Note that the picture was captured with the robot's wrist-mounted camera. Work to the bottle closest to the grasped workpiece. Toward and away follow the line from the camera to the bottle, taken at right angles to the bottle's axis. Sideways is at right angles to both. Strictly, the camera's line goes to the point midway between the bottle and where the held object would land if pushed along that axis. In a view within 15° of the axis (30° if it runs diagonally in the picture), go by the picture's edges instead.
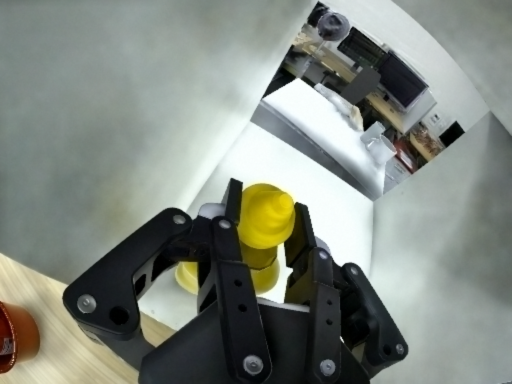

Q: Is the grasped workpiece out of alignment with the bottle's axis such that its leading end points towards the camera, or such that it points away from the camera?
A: away

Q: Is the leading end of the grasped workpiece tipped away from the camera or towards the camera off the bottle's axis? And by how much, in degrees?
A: 9° away

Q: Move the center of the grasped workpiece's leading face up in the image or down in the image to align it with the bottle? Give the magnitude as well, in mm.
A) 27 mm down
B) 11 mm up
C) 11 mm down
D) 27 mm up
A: C

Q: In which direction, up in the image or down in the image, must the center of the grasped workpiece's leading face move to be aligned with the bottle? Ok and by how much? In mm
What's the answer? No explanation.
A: 11 mm down

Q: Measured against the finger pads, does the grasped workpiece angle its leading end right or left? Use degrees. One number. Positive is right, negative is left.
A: 0

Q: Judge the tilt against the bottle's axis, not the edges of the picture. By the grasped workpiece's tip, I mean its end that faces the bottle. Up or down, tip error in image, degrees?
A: Up 5°

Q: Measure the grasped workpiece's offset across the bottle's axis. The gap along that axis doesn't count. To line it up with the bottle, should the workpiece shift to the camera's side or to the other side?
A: the camera's side

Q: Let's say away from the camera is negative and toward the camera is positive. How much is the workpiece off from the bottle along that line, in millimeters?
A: -9 mm
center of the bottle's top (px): x=255, y=245
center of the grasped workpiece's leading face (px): x=260, y=218
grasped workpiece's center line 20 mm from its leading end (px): x=273, y=209
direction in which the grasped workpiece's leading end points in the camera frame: [-0.34, 0.34, 0.88]
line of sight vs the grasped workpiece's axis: 26°
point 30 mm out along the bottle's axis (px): x=277, y=228
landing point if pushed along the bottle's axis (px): x=253, y=225
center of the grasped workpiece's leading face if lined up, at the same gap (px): x=263, y=240
